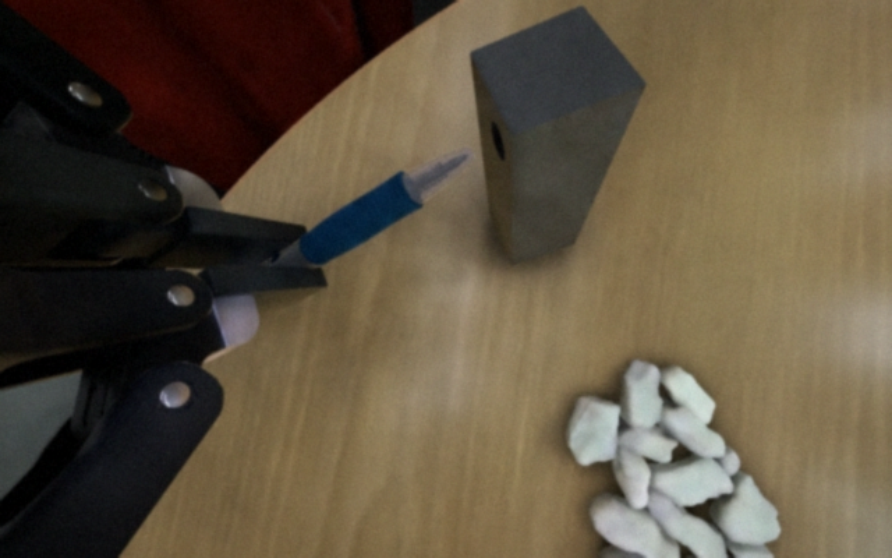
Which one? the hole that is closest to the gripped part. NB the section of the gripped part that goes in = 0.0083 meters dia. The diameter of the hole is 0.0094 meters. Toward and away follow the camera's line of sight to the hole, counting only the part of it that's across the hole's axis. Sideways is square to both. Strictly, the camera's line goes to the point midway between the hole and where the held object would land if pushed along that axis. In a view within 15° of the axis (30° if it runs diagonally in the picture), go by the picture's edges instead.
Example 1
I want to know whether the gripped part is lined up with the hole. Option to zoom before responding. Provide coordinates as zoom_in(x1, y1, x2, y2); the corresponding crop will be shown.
zoom_in(310, 50, 530, 270)
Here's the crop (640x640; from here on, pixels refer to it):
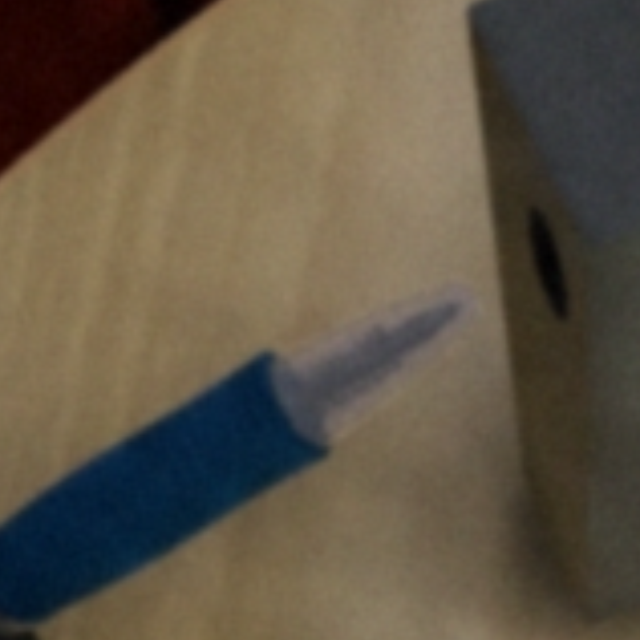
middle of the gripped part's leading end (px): (473, 296)

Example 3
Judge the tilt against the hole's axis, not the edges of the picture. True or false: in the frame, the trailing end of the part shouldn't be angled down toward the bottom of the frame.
True

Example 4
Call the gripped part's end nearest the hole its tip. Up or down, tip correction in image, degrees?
Down 10.6°
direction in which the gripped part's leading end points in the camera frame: [0.84, -0.38, -0.39]
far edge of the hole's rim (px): (537, 269)

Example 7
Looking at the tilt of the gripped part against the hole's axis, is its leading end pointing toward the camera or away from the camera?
toward

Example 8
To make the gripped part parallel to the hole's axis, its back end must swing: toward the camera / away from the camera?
toward
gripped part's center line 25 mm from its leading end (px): (243, 440)
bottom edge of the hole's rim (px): (563, 322)
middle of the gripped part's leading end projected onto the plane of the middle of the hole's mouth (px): (547, 267)
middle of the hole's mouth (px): (547, 265)
